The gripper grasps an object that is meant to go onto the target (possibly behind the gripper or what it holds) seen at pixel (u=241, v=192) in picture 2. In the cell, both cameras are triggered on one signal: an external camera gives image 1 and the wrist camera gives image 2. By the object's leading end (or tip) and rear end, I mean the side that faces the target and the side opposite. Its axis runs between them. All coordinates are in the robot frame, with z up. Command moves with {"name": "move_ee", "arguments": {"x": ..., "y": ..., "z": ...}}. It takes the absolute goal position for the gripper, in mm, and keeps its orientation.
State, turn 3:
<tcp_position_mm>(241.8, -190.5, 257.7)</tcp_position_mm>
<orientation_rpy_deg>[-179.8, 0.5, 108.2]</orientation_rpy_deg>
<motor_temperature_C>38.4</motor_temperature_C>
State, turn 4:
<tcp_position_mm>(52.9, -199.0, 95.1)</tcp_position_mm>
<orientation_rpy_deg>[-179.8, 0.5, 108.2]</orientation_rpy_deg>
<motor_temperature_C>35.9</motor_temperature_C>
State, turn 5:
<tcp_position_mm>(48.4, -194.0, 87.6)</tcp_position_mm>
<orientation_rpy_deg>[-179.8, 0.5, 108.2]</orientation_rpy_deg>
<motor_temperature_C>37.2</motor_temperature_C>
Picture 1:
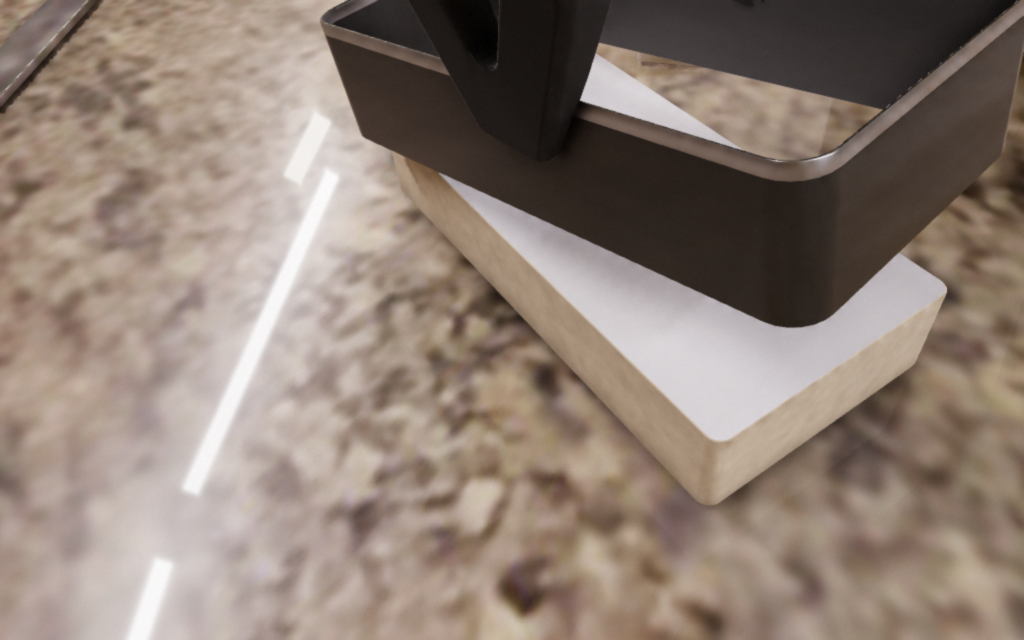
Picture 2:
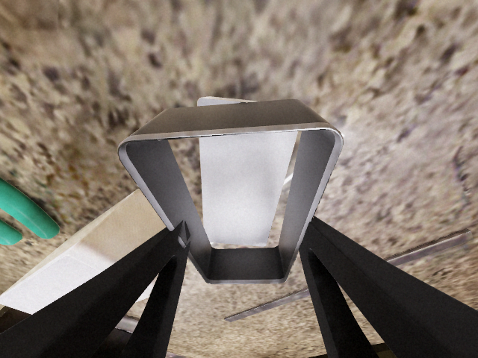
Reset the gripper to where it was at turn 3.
{"name": "move_ee", "arguments": {"x": 241.8, "y": -190.5, "z": 257.7}}
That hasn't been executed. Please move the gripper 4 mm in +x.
{"name": "move_ee", "arguments": {"x": 52.4, "y": -194.0, "z": 87.6}}
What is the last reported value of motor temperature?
37.2 C
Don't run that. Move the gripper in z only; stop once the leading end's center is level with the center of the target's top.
{"name": "move_ee", "arguments": {"x": 48.4, "y": -194.0, "z": 75.2}}
